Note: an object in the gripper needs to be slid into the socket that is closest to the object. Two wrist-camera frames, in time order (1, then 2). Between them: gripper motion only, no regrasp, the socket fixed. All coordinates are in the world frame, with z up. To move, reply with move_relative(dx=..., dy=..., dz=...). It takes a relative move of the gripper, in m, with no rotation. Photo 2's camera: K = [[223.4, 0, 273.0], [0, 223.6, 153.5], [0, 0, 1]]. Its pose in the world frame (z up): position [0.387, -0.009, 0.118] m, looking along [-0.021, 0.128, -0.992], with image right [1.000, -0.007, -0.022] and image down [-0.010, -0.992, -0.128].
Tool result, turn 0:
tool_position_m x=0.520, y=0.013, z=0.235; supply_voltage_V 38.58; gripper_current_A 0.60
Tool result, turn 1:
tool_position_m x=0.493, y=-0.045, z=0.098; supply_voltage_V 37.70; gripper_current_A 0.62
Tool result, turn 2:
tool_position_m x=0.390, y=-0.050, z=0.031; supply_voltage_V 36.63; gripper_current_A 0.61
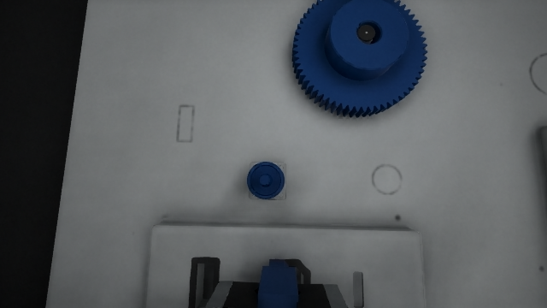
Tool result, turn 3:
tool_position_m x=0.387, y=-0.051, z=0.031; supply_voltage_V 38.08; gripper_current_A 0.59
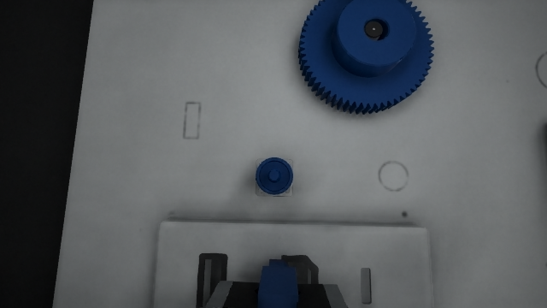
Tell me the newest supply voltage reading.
38.08 V

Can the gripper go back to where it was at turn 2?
move_relative(dx=0.003, dy=0.001, dz=0.000)

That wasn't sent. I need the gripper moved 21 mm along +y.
move_relative(dx=0.000, dy=0.021, dz=0.000)
